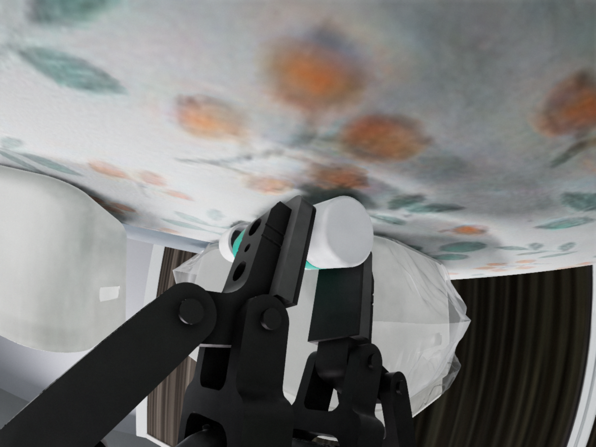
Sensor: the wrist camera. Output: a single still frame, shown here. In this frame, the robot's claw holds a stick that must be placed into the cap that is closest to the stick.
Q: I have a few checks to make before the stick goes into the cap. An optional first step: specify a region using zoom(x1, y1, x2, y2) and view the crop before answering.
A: zoom(190, 210, 290, 310)
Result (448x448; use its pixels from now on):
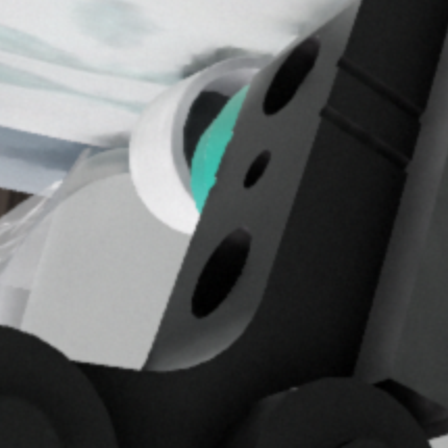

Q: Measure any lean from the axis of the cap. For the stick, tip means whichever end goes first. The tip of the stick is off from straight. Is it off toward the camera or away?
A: toward

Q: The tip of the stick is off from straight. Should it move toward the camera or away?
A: away

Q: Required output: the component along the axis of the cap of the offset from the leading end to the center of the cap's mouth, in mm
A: 14 mm

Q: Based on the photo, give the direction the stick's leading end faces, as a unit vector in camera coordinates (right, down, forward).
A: [-0.57, 0.16, 0.81]

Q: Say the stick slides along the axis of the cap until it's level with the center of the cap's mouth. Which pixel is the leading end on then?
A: (226, 187)

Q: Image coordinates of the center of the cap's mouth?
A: (255, 142)

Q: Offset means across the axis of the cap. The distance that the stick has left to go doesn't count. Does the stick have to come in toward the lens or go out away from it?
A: out

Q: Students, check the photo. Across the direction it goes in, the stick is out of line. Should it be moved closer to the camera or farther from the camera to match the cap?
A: Farther

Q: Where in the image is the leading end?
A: (261, 180)

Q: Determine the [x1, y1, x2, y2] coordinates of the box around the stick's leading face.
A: [190, 103, 329, 257]

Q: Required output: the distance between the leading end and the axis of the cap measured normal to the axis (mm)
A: 8 mm
